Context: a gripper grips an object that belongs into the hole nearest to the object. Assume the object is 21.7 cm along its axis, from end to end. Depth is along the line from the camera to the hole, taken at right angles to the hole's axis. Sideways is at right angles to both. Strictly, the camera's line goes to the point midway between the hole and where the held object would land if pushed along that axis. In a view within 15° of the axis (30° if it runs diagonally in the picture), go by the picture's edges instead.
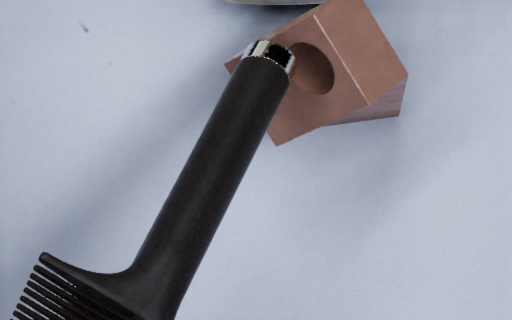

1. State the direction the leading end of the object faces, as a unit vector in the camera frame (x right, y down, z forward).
[0.35, -0.74, 0.57]
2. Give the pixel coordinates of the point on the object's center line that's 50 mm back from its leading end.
[219, 163]
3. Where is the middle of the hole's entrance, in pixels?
[309, 68]
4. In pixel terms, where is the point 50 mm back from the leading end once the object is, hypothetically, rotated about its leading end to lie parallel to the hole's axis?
[179, 123]
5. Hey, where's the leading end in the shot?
[272, 56]
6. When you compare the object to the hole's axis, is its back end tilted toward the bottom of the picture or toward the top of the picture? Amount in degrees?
Down, 21°
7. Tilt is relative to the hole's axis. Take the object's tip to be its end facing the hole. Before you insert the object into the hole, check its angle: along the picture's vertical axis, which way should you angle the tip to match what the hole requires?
Down
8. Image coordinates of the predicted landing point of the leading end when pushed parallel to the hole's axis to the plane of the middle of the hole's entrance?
[295, 39]
